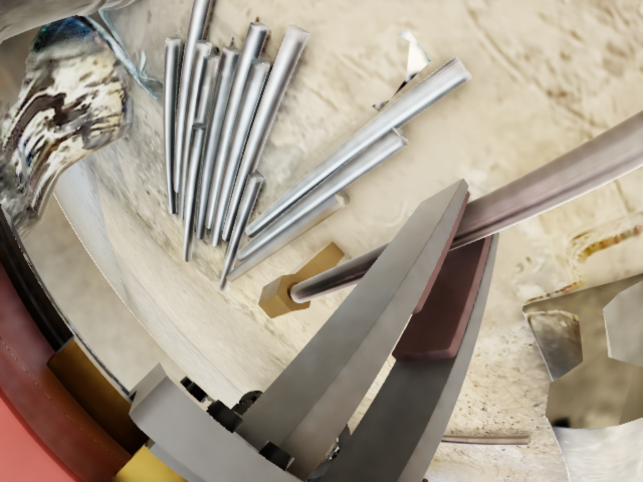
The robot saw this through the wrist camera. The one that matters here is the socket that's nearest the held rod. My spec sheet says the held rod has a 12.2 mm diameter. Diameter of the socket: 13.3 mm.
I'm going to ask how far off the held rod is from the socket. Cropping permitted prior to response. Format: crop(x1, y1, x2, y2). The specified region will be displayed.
crop(250, 240, 360, 350)
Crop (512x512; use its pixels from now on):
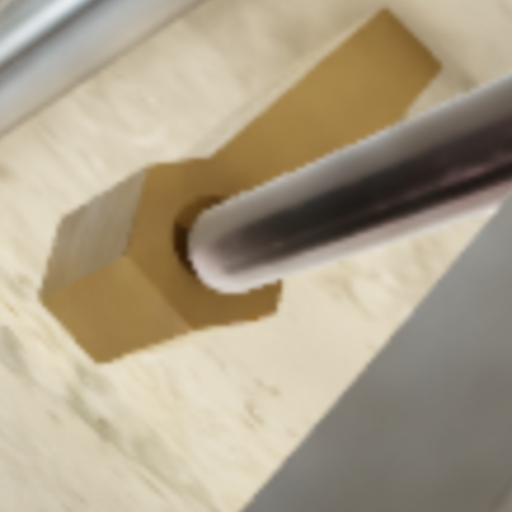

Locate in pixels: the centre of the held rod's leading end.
x=226, y=249

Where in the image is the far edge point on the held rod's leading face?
x=261, y=233

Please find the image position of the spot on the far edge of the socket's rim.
x=250, y=223

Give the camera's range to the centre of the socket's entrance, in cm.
20.2 cm

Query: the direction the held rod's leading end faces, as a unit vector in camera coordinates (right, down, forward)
[-0.51, 0.32, 0.80]

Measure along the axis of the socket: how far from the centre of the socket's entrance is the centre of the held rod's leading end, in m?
0.0076 m

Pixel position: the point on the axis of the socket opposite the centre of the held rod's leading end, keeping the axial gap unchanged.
x=239, y=228

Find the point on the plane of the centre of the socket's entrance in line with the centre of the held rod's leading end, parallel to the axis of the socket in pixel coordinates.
x=201, y=260

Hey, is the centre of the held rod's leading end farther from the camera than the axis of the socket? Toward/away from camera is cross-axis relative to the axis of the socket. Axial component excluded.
No

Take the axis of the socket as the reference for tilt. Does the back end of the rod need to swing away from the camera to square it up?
Yes

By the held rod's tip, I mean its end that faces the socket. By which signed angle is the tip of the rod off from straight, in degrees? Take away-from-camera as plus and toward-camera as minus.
+2°

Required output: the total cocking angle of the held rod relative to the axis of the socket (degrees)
3 degrees
